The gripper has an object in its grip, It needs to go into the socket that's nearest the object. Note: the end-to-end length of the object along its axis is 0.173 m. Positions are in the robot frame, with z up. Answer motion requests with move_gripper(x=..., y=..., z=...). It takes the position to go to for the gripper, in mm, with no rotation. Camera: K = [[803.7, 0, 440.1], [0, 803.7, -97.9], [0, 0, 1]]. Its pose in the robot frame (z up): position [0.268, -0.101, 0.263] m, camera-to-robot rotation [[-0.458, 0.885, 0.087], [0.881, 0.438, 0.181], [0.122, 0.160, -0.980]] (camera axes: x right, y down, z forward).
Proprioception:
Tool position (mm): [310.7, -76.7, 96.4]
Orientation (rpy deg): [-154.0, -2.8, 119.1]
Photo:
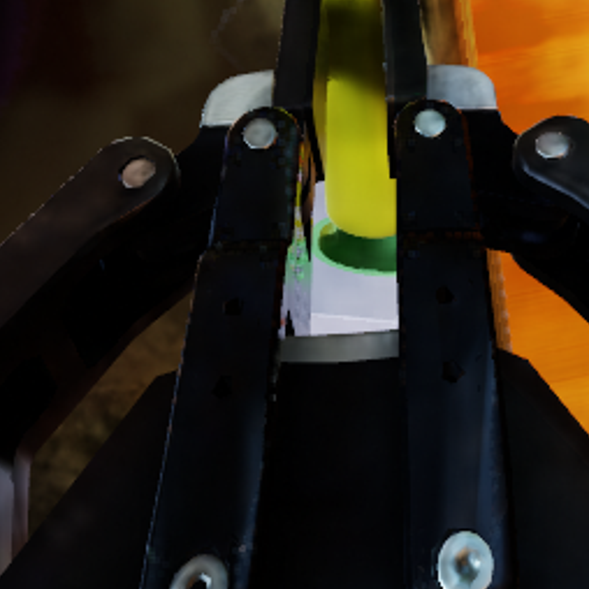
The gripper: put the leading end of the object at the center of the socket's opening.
move_gripper(x=312.1, y=-75.9, z=99.1)
